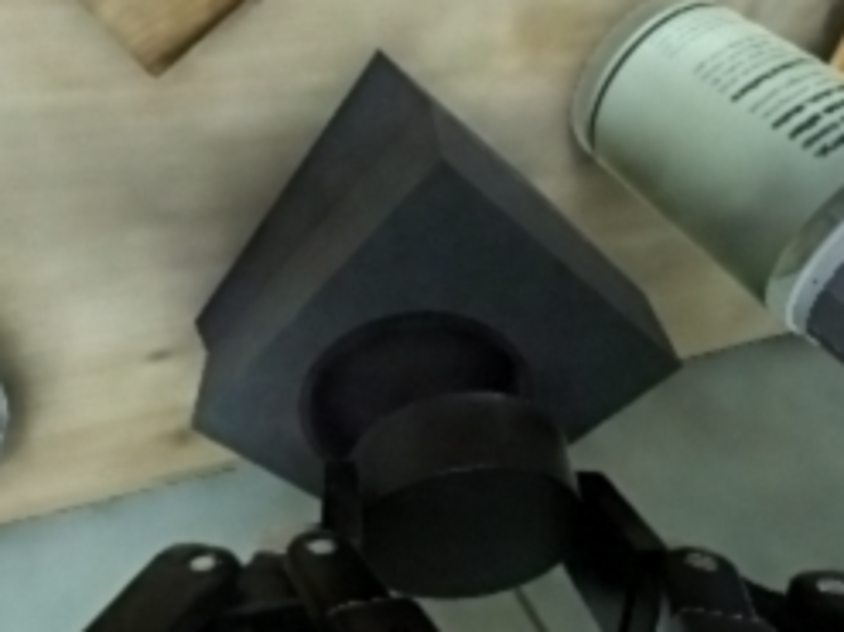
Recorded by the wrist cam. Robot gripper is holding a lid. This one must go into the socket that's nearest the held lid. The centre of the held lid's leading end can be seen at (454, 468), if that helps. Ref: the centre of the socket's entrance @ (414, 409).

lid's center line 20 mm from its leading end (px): (467, 542)
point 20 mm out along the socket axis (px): (419, 468)
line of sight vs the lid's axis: 51.5°
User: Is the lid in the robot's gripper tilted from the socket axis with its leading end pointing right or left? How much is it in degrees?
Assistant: left, 1.6°
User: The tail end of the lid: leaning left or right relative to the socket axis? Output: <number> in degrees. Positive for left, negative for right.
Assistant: -1.6
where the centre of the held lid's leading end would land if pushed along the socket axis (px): (447, 414)
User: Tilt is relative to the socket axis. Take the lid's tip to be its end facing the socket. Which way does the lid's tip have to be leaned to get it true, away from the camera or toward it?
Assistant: Away
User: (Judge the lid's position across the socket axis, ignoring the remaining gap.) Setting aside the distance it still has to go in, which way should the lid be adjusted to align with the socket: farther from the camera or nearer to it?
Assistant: Nearer
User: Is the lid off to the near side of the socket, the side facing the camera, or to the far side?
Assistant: far
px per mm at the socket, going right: 4.1
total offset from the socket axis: 8 mm
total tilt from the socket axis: 5.6°
